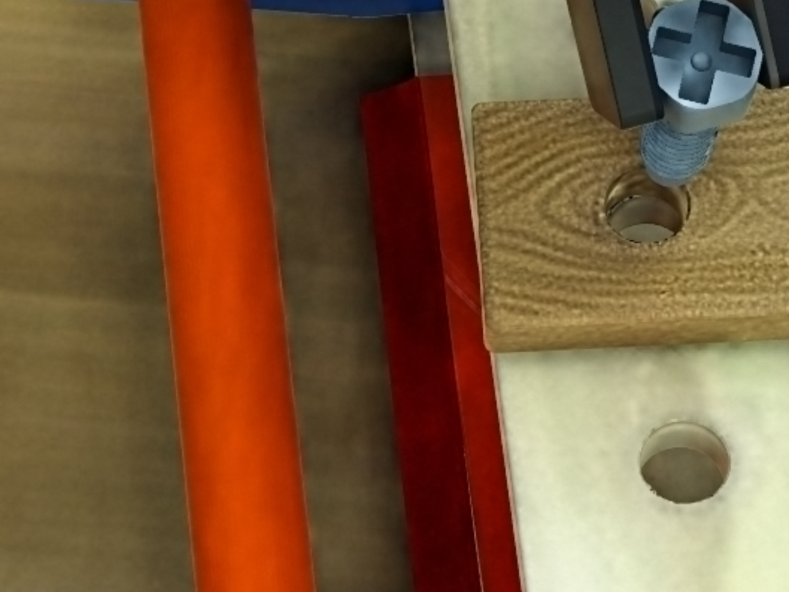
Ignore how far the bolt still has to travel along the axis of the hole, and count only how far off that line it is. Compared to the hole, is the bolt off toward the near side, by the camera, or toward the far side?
Toward the far side, 5.2 mm.
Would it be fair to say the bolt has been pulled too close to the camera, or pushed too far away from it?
pushed
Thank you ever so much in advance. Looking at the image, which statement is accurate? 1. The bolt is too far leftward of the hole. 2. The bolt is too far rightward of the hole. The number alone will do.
2
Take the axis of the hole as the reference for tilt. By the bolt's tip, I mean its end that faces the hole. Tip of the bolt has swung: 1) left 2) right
1
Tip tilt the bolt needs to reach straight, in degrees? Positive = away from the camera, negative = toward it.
-10°
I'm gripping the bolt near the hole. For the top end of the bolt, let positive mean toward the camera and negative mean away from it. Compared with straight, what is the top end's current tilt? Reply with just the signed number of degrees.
10
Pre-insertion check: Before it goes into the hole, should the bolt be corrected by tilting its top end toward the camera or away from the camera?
Its top end should be tilted 10° away from the camera.
